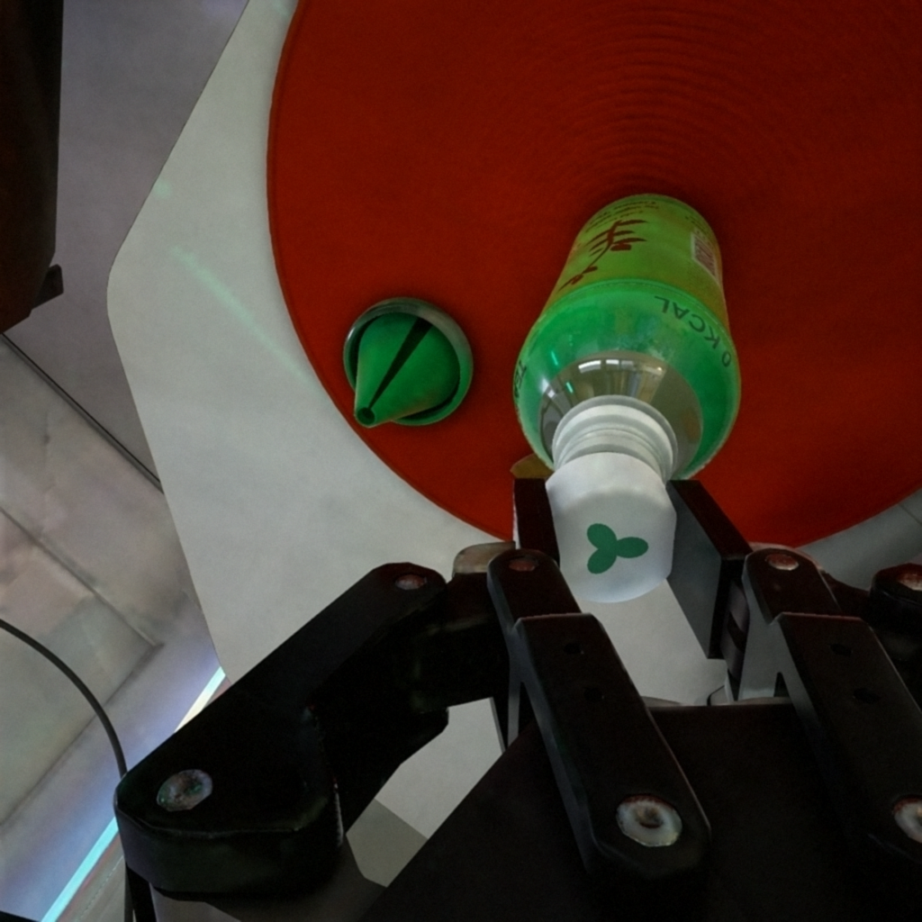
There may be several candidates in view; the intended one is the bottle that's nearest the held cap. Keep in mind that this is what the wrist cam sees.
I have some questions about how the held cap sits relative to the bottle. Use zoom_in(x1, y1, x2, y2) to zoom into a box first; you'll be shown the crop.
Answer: zoom_in(500, 330, 730, 560)
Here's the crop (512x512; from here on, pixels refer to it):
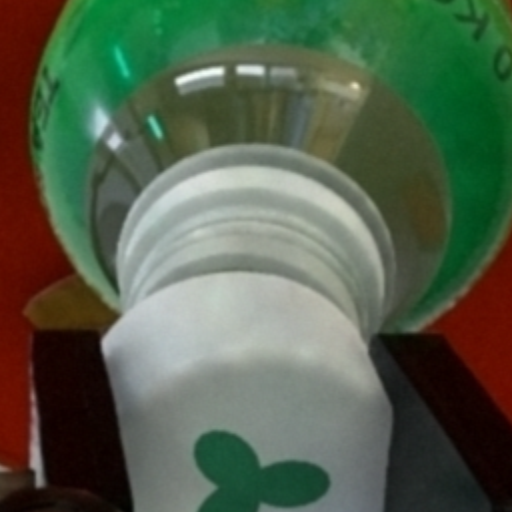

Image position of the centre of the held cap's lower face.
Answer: (225, 398)

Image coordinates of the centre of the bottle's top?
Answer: (240, 354)

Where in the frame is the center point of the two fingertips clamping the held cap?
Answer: (234, 424)

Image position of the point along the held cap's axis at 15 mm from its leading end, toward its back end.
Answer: (248, 478)

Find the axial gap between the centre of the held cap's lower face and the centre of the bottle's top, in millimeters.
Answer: 11.5 mm

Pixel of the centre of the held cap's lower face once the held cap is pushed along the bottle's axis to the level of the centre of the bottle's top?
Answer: (234, 341)

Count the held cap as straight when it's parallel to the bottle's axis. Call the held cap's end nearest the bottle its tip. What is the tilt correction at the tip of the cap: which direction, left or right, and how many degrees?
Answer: Right, 13°

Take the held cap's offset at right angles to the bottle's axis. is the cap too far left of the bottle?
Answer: yes

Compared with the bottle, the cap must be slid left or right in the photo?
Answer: Right

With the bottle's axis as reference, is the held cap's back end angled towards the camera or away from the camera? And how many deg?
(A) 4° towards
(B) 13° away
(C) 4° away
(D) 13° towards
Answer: A

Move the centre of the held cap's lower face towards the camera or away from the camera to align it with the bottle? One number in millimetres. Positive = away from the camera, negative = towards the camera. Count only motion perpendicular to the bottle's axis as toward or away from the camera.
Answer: 1.5

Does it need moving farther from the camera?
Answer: Yes.
